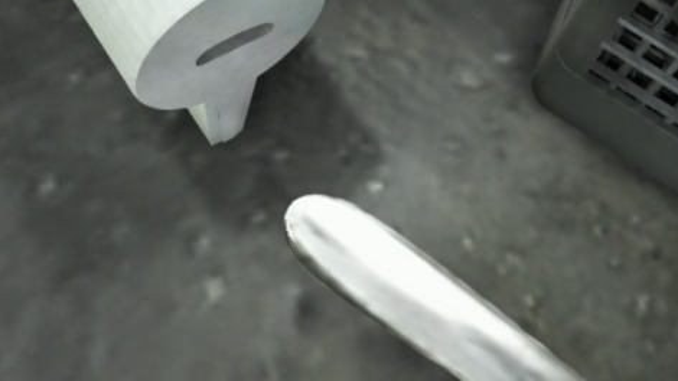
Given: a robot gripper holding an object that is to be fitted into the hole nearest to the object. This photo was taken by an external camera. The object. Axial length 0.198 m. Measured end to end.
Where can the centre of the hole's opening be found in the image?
[235, 41]
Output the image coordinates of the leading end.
[290, 206]
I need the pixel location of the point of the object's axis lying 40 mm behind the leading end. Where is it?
[519, 373]
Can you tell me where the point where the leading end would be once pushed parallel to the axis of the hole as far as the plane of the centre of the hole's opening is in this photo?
[188, 55]
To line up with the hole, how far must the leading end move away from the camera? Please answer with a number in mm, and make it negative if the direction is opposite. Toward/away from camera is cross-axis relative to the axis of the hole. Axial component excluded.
+4.9
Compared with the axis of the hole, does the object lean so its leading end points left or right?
Left
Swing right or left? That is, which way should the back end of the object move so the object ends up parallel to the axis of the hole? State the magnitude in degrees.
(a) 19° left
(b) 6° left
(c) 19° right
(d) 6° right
a
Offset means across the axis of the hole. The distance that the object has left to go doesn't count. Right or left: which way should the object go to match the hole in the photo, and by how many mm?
Right, 7.2 mm
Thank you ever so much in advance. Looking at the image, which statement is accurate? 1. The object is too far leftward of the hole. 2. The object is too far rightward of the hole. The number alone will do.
1
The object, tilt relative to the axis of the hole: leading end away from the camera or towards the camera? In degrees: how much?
Towards, 6°
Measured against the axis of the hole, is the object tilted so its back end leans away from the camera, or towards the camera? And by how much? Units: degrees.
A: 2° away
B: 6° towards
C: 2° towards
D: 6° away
D
